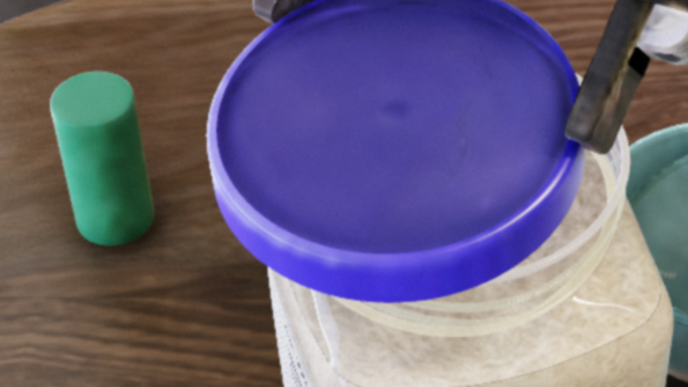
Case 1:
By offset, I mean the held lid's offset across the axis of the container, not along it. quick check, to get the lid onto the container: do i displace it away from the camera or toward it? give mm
away from the camera, 9.1 mm

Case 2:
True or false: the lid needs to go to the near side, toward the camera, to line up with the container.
False

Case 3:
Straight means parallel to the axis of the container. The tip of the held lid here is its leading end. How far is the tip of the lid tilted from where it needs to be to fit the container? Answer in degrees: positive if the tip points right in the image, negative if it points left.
+3°

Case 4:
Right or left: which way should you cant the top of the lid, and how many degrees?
Right, 3 degrees

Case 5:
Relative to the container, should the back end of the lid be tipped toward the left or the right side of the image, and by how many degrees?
Toward the right side, 3 degrees

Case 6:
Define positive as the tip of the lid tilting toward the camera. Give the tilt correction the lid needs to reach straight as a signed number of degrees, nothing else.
5

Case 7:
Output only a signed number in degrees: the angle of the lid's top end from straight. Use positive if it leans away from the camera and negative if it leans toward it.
-5

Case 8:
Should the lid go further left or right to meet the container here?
right

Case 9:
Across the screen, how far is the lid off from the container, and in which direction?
15.8 mm to the left

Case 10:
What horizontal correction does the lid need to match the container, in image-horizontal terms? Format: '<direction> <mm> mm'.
right 15.8 mm
